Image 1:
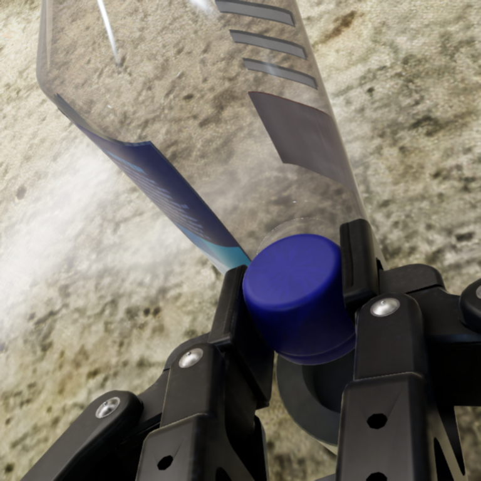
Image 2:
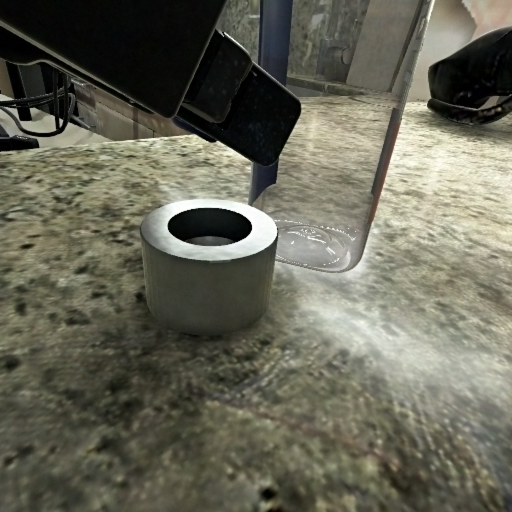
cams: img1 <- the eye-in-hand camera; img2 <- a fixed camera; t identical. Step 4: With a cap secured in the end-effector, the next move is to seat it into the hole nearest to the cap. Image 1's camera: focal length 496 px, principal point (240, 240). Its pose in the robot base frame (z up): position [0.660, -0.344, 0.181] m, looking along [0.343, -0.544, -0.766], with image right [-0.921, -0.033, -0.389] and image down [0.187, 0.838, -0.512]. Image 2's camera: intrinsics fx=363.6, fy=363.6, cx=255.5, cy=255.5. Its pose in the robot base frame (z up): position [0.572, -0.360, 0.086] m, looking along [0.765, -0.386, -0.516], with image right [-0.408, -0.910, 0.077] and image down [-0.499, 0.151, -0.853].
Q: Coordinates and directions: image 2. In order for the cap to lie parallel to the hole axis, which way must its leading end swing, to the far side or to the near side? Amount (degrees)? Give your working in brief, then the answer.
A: If it were straight, the cap would be seen about 77° from end-on
It's seen about 84° from end-on
Its back end leans 84 - 77 = 7° to the far side, so its leading end points to the near side
So: Far side, 7 deg

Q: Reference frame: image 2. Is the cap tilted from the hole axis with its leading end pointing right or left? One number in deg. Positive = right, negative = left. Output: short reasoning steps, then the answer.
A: Leading end at (215, 136)
10 mm back along its center line: (223, 106)
If it were straight, that would be at (215, 105)
The difference has a component of 7.4 px right
At about 3.09 px/mm, that's 7.4 / 3.09 = 2.4 mm
Its back end leans asin(2.4 / 10) = 14° that way, so its leading end points left
So: -14

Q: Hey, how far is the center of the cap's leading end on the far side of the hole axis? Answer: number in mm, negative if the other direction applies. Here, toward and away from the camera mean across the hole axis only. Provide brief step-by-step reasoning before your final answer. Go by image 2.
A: Image 2: leading end at (215, 136), hole at (210, 225)
Image 1: leading end at (320, 321), hole at (350, 363)
Let g be the gap along the axis, d the offset away from image 2's camera, and s the offset to the right in image 2
s ≈ 1.0 mm
In image 2 it looks 29.7 mm out along the axis: 0.89 g + 0.45 d = 29.7
In image 1 it looks -0.2 mm across the axis (right is positive): -0.68 d + 0.73 s = -0.2
Solving: g = 32.7 mm, d = 1.4 mm
So: 1.4

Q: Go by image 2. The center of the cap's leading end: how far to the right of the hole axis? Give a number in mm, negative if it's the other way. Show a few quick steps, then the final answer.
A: Leading end at (215, 136), hole at (210, 225)
Gap along the axis ≈ 32.5 mm
Pushed straight in, it lands at (213, 223)
Its miss has a component of 2.8 px right
Scale that way ≈ 2.64 px/mm
Offset = 2.8 / 2.64 = 1.1 mm
So: 1.1

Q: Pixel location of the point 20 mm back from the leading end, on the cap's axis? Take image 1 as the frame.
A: (295, 272)

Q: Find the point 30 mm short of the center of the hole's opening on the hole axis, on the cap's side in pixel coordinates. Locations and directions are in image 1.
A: (326, 328)

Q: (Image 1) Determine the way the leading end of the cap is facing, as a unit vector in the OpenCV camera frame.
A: [0.41, 0.71, 0.58]

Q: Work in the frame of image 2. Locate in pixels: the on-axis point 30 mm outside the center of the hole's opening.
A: (212, 145)

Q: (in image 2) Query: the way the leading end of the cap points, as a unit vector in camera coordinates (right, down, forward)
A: [-0.30, 0.88, 0.36]

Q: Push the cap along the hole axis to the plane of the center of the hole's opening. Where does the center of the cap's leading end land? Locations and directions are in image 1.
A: (346, 359)
